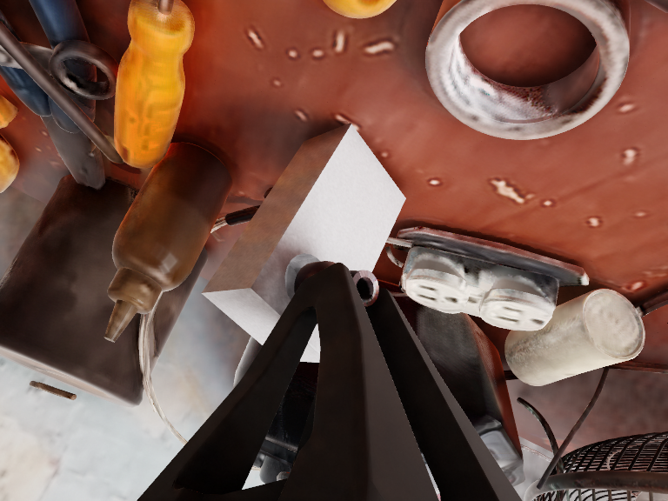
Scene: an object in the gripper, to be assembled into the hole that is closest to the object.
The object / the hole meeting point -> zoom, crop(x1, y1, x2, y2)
crop(260, 210, 400, 350)
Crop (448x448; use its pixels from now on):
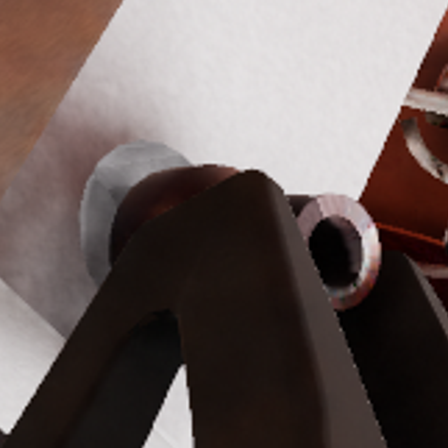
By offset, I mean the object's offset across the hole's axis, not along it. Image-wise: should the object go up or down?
Up
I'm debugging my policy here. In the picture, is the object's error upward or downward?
Downward
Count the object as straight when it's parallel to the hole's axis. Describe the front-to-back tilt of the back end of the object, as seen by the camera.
Leaning toward the camera
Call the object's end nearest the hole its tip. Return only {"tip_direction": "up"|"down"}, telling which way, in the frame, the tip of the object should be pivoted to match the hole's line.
{"tip_direction": "down"}
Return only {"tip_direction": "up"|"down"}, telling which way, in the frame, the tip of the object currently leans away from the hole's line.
{"tip_direction": "up"}
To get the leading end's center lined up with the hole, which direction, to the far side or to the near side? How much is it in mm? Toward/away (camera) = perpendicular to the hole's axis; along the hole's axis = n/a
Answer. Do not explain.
Near side, 0.3 mm
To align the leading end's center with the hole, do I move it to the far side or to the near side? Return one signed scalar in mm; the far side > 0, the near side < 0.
-0.3
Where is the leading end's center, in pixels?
(170,251)
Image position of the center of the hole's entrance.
(154,236)
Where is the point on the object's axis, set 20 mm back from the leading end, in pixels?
(306,256)
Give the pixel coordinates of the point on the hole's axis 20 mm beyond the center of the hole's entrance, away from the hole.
(308,220)
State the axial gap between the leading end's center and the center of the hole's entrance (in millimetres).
1.7 mm
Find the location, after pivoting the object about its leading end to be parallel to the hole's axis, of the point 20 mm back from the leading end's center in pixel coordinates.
(327,237)
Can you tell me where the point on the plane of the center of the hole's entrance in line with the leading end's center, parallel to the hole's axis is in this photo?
(158,253)
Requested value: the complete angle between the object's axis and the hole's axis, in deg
8°
